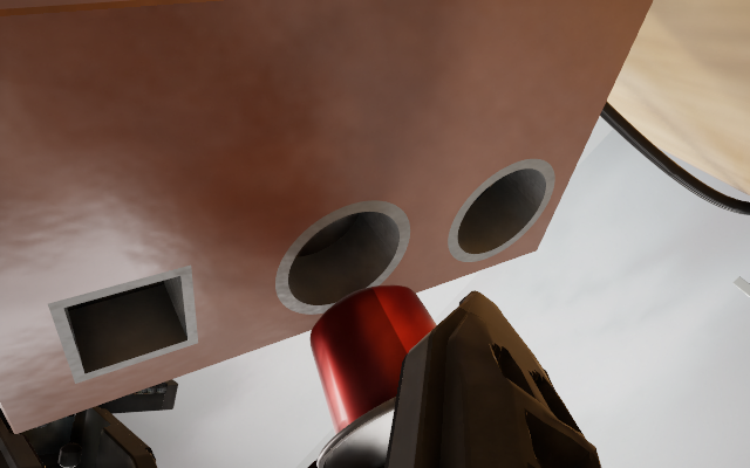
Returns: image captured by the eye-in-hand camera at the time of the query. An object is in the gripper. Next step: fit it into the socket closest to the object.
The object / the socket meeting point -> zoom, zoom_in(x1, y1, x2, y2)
zoom_in(120, 178, 410, 468)
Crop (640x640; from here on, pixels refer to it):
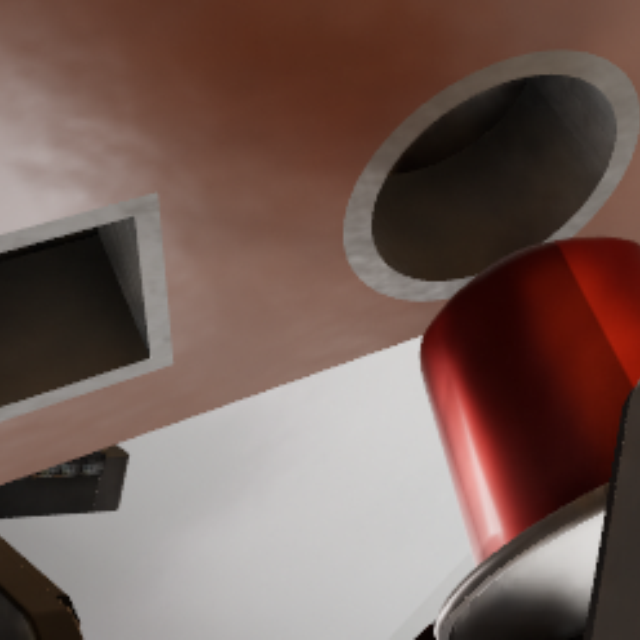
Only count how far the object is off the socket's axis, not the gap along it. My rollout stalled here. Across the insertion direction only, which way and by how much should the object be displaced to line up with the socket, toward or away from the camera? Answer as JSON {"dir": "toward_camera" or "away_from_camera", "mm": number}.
{"dir": "away_from_camera", "mm": 3.4}
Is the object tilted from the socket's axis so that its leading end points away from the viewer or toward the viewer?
toward
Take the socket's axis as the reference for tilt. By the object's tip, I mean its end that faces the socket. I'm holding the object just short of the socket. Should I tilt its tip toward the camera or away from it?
Away from the camera.
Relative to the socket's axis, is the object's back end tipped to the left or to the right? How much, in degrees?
left, 8°
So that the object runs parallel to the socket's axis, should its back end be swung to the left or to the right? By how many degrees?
right, 8°
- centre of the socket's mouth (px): (498, 183)
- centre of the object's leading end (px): (522, 277)
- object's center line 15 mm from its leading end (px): (586, 417)
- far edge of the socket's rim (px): (539, 244)
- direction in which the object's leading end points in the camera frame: [-0.39, -0.76, 0.52]
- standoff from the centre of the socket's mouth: 12.9 mm
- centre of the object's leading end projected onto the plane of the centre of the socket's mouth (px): (460, 185)
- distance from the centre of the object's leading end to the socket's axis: 4.7 mm
